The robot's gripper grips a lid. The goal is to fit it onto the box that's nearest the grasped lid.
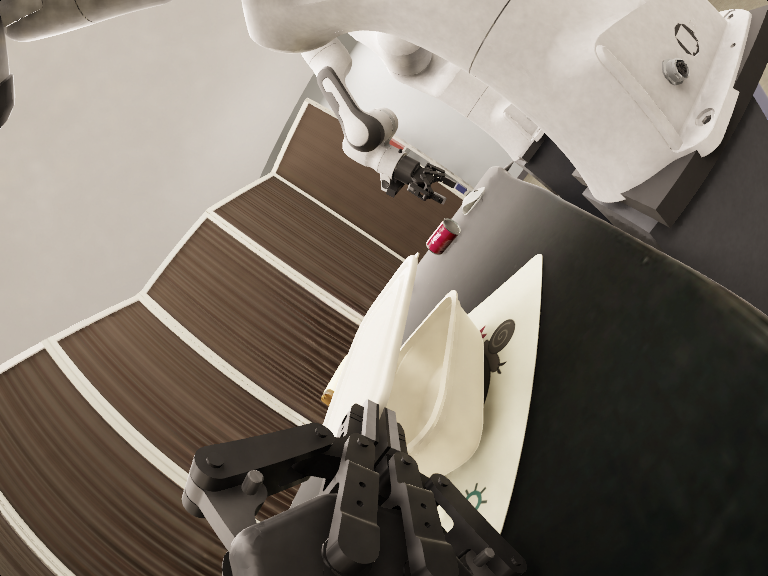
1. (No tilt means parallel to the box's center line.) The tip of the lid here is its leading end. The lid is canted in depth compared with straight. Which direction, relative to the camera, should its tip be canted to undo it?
Toward the camera
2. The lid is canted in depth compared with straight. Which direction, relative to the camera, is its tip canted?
Away from the camera
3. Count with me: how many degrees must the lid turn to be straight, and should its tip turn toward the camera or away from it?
5 degrees, toward the camera.
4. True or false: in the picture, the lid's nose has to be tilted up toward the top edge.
False
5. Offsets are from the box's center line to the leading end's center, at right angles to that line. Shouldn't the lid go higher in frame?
Yes
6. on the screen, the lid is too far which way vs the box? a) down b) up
a
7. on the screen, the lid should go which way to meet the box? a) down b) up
b
